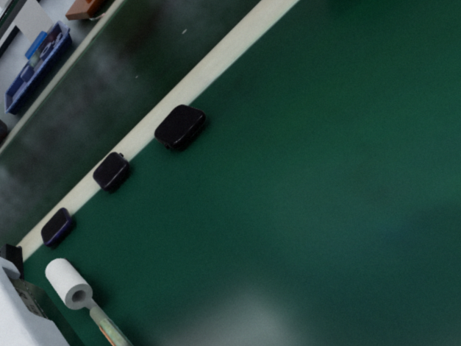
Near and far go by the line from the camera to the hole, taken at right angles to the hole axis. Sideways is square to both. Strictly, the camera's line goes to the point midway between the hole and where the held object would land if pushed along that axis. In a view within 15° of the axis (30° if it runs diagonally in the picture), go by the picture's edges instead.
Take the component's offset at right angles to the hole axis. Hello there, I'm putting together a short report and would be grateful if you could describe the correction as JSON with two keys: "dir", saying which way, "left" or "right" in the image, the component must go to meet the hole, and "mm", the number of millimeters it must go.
{"dir": "left", "mm": 3}
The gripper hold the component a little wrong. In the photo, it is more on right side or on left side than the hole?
Right side
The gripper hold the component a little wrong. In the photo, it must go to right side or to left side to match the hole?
Left side
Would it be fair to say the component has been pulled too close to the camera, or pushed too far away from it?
pushed
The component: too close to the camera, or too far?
Too far
